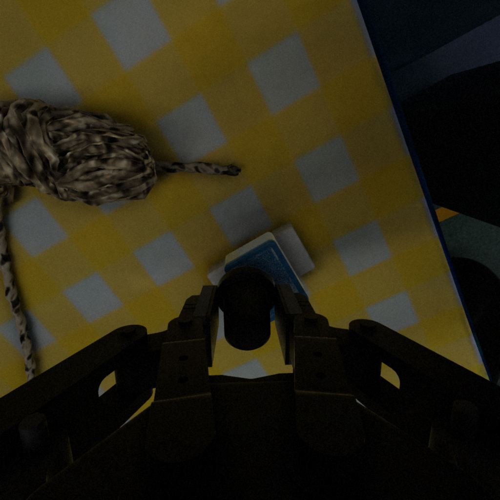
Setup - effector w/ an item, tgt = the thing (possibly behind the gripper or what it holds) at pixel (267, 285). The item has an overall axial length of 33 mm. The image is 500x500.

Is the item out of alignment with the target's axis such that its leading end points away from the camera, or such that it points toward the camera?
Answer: toward
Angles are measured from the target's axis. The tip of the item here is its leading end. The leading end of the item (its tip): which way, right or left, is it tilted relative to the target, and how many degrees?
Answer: Right, 1.5°
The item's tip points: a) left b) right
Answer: b
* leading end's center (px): (246, 290)
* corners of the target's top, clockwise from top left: (221, 268), (273, 238), (311, 301), (262, 327)
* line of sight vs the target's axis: 27.1 deg
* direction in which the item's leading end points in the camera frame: [-0.03, -0.50, 0.86]
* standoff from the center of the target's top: 0.0045 m
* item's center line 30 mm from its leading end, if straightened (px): (248, 321)
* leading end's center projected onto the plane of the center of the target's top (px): (246, 286)
